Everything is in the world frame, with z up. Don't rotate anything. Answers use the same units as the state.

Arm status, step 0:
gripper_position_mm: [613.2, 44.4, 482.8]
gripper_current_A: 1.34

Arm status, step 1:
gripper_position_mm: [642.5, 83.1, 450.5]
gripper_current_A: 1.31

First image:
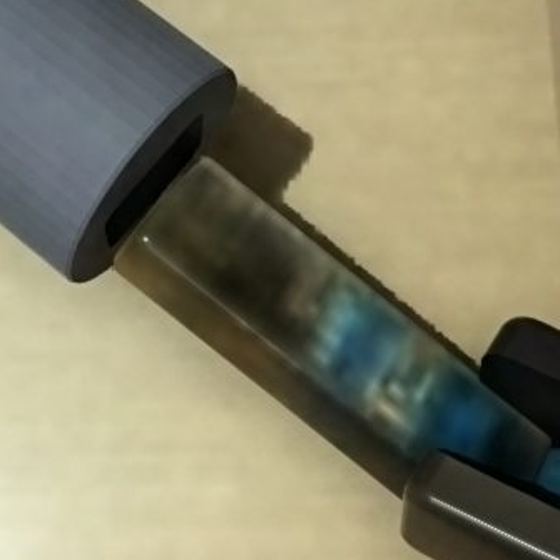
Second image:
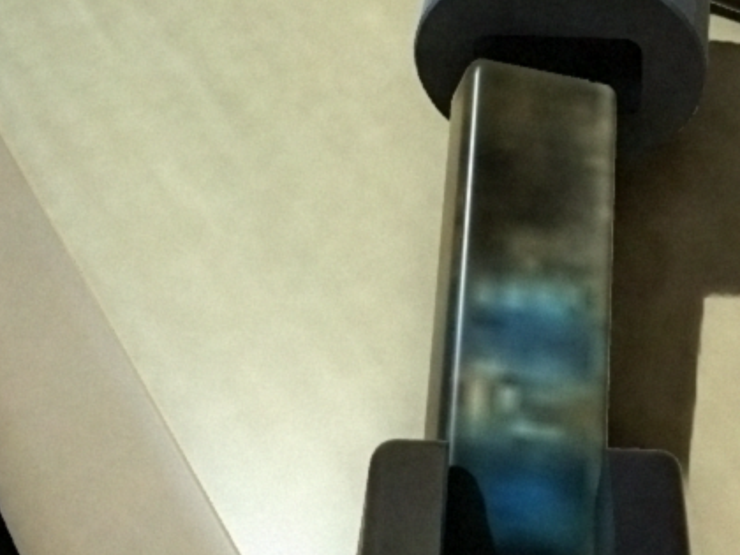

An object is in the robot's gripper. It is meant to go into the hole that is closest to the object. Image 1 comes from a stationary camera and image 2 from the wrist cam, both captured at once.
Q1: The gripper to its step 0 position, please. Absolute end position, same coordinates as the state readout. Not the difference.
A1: [613.2, 44.4, 482.8]
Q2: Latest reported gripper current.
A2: 1.31 A
